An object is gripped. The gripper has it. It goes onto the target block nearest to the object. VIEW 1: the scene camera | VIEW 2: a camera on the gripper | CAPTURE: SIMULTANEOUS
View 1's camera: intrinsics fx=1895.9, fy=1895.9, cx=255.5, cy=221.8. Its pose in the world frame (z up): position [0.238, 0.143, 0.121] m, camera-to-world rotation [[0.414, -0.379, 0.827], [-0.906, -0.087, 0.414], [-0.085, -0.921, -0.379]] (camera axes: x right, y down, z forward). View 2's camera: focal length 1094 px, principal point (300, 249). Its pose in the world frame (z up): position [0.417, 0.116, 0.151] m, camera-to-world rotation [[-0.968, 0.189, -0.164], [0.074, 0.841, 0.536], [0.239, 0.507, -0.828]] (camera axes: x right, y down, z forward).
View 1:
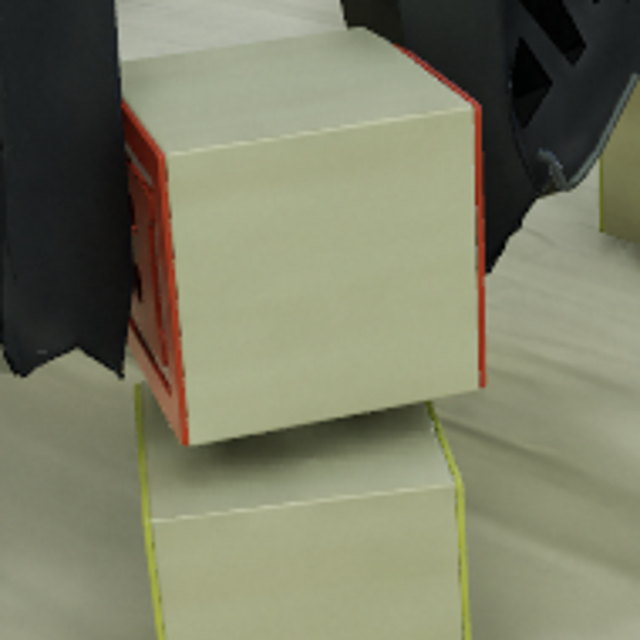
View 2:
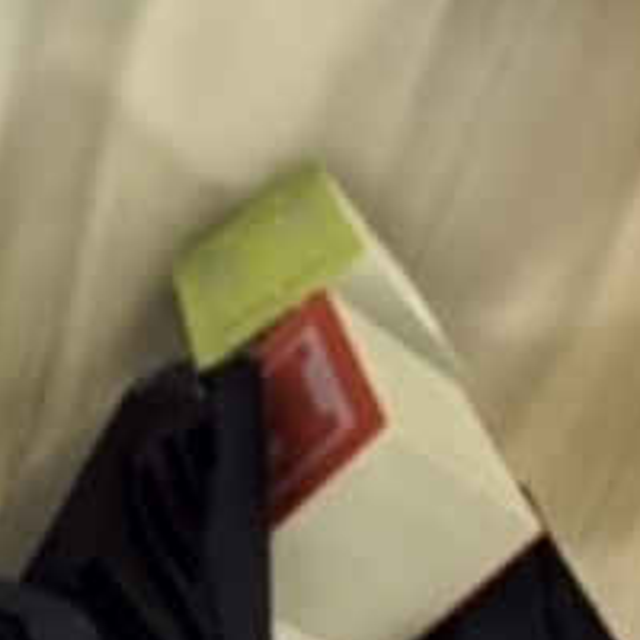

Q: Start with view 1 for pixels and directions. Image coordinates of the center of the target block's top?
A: (287, 428)

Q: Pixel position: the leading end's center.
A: (292, 356)

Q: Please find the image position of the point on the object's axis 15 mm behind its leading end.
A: (284, 218)

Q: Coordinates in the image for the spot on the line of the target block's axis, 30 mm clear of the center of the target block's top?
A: (261, 147)

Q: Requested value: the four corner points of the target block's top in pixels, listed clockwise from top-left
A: (131, 380), (412, 347), (464, 482), (141, 521)

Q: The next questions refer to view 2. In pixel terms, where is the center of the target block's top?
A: (339, 374)

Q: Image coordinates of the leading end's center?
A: (324, 408)

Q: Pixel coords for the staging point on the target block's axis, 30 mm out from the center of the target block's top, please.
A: (405, 520)

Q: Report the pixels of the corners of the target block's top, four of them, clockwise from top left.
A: (198, 371), (367, 250), (469, 377), (315, 484)

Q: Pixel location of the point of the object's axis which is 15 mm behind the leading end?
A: (352, 480)

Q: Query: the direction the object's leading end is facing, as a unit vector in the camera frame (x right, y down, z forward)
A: [-0.22, -0.49, 0.84]

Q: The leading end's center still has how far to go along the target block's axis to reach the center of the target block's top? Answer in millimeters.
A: 6.0 mm

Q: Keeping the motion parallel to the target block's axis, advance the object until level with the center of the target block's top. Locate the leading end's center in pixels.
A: (314, 383)

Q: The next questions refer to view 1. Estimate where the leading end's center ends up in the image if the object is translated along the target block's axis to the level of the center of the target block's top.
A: (297, 409)

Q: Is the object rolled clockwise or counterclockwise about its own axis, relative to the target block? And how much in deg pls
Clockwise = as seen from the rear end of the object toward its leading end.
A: Counterclockwise, 11°

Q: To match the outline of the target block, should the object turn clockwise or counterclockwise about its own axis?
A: Clockwise

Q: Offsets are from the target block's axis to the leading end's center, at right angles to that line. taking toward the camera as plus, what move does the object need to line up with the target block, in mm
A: +3.8 mm

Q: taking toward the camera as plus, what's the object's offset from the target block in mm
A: -3.8 mm

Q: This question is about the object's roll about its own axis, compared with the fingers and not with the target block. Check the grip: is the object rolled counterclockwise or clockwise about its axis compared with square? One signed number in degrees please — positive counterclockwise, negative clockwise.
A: -8

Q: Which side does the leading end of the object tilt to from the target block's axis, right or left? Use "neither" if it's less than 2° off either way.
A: neither

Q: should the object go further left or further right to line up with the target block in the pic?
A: further left

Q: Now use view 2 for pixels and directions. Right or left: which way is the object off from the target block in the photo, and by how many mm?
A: Left, 3.9 mm

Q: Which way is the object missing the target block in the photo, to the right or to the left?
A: It's missing it to the left.
